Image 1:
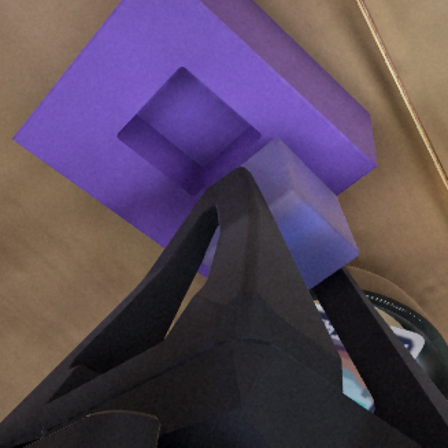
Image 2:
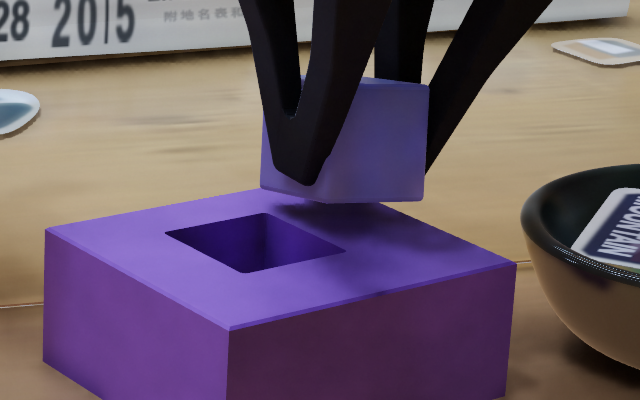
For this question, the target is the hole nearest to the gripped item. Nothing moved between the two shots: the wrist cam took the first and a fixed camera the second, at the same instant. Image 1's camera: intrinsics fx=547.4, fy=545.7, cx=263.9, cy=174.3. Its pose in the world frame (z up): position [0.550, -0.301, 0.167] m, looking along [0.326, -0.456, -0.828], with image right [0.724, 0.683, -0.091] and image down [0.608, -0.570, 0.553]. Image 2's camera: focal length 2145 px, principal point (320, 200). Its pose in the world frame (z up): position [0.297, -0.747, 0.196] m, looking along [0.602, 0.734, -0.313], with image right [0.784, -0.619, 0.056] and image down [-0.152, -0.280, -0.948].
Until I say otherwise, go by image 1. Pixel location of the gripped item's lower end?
(268, 197)
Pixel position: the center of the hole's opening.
(188, 136)
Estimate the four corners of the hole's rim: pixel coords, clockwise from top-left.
(181, 64), (263, 135), (193, 197), (115, 136)
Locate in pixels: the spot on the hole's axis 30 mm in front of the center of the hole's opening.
(162, 197)
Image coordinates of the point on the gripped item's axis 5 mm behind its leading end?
(270, 207)
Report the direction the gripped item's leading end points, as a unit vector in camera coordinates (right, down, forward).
[-0.11, -0.52, 0.85]
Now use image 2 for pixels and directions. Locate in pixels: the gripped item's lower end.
(340, 195)
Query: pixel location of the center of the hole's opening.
(255, 241)
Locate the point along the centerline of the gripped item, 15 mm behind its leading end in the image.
(343, 132)
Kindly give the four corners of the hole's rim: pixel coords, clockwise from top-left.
(162, 232), (265, 212), (348, 251), (243, 274)
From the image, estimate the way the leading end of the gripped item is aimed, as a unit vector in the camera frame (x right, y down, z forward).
[-0.05, 0.99, 0.11]
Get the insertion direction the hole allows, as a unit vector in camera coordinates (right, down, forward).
[-0.06, 0.95, 0.31]
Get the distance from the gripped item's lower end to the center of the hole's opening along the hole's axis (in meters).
0.0054 m
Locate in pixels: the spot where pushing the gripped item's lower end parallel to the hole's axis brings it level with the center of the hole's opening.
(339, 217)
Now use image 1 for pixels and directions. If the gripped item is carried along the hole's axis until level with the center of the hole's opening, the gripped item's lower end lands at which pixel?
(270, 186)
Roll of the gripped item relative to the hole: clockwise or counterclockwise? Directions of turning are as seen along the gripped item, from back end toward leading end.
clockwise
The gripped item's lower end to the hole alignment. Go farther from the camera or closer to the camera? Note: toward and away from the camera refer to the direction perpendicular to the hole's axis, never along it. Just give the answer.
closer
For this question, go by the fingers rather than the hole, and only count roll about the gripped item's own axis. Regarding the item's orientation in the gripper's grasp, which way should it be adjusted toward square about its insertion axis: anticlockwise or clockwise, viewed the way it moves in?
Anticlockwise
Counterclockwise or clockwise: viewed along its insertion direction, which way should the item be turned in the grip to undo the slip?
It should be turned counterclockwise in the grip.
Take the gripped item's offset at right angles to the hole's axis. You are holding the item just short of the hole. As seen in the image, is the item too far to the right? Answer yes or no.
Yes
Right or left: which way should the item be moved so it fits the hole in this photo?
left
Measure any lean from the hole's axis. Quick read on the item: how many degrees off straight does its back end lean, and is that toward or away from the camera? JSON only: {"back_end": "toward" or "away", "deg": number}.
{"back_end": "toward", "deg": 5}
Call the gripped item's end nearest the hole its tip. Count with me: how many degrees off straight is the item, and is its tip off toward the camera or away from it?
5 degrees, away from the camera.
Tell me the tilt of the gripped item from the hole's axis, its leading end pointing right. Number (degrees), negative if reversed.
-11
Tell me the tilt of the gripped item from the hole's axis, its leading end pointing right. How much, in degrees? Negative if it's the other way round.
-11
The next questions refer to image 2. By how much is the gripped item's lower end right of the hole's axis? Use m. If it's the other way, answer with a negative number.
0.0192
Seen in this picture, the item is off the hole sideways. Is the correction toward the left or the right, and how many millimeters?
Toward the left, 19.2 mm
